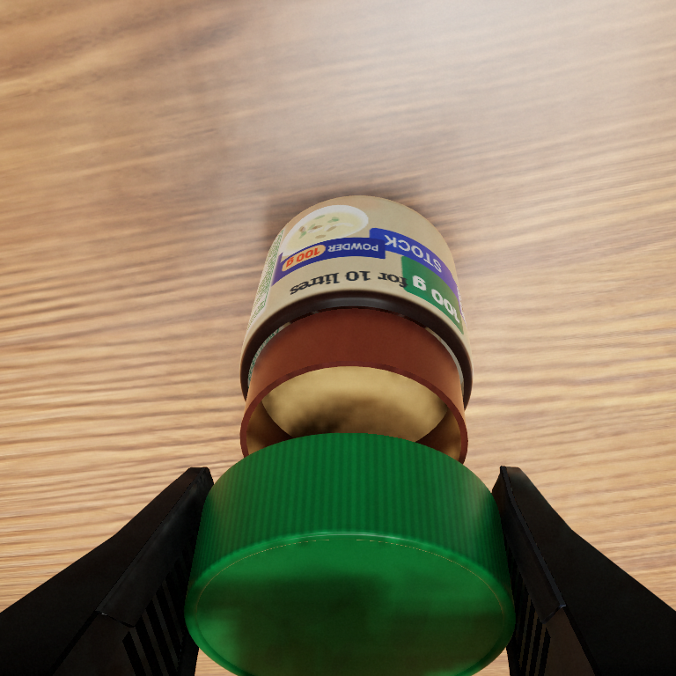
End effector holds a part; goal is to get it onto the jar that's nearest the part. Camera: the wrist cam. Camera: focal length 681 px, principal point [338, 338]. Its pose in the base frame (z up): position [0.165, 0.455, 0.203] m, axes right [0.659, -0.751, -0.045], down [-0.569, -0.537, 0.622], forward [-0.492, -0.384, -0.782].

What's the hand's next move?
It's lined up and straight, so slide it straight on.

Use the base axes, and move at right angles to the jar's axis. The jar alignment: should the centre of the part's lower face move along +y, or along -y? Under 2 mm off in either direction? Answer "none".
none

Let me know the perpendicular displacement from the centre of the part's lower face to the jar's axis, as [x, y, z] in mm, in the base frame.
[0.0, 0.0, 0.0]

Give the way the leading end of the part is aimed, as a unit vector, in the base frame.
[0.00, 0.02, -1.00]

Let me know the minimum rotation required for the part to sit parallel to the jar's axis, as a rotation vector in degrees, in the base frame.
[-1, 0, 0]
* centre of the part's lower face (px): [350, 533]
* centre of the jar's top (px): [353, 447]
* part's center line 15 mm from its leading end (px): [349, 593]
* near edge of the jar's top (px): [356, 359]
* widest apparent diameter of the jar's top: 227 px
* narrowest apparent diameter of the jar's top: 154 px
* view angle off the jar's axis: 48°
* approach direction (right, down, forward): [0.05, -0.62, 0.78]
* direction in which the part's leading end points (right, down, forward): [0.03, -0.63, 0.77]
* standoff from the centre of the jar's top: 26.4 mm
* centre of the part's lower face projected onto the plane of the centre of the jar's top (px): [353, 447]
